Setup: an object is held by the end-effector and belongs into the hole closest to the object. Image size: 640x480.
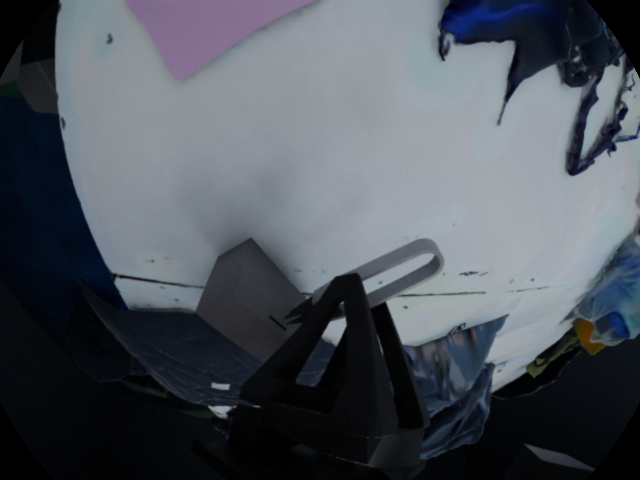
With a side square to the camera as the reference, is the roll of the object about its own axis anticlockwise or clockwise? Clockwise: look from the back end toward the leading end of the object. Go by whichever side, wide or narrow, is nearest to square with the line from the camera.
anticlockwise
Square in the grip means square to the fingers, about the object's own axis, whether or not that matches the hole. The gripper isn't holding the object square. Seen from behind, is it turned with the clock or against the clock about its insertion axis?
It's turned with the clock.
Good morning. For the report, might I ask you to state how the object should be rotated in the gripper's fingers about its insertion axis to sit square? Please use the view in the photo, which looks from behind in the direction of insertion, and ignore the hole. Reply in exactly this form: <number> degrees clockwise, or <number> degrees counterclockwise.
19.5 degrees counterclockwise
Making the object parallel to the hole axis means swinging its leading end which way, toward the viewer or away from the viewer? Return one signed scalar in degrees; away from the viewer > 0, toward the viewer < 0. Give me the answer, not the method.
-8.6
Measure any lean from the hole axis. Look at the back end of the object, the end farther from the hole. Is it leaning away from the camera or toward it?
Toward it
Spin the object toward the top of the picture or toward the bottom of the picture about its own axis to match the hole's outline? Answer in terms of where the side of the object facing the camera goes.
down
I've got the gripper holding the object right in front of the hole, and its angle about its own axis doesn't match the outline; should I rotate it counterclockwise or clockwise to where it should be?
Rotate it 11.3° counterclockwise.
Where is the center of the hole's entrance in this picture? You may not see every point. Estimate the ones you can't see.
(277, 323)
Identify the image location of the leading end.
(283, 321)
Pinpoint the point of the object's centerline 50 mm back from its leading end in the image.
(348, 295)
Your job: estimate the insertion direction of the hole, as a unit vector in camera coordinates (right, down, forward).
[-0.87, 0.43, 0.25]
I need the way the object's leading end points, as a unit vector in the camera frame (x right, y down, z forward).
[-0.81, 0.45, 0.38]
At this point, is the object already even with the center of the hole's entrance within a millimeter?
no
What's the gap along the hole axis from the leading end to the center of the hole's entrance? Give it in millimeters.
4.9 mm
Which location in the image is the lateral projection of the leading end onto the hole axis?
(283, 321)
